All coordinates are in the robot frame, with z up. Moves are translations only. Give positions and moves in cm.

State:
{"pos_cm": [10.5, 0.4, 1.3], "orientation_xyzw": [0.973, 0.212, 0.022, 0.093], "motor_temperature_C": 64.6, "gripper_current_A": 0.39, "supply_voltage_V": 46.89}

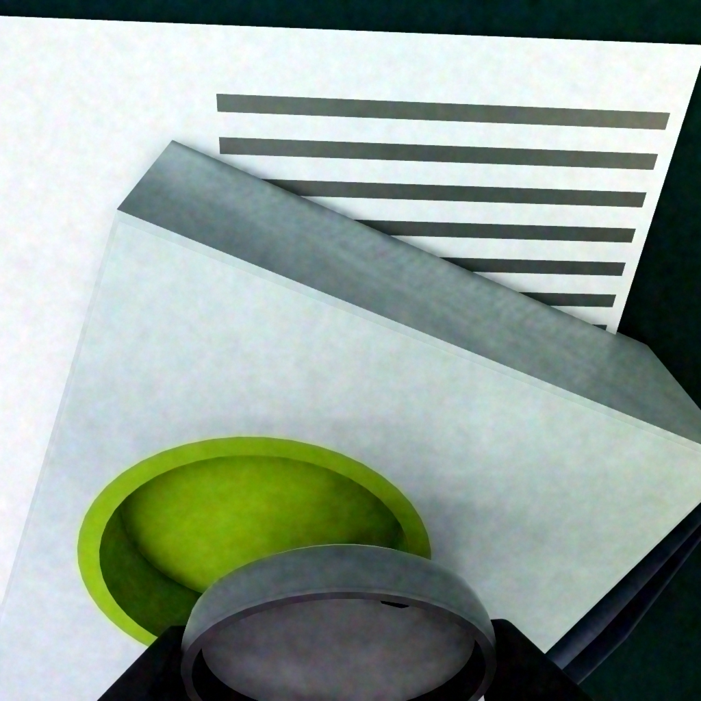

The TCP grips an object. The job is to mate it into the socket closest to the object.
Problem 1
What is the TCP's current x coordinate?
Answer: 10.5
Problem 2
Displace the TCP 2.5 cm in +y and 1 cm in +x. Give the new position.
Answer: [11.5, 2.9, 1.3]
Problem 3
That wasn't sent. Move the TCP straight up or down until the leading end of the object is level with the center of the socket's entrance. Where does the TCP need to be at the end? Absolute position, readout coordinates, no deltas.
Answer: [10.5, 0.4, 0.2]
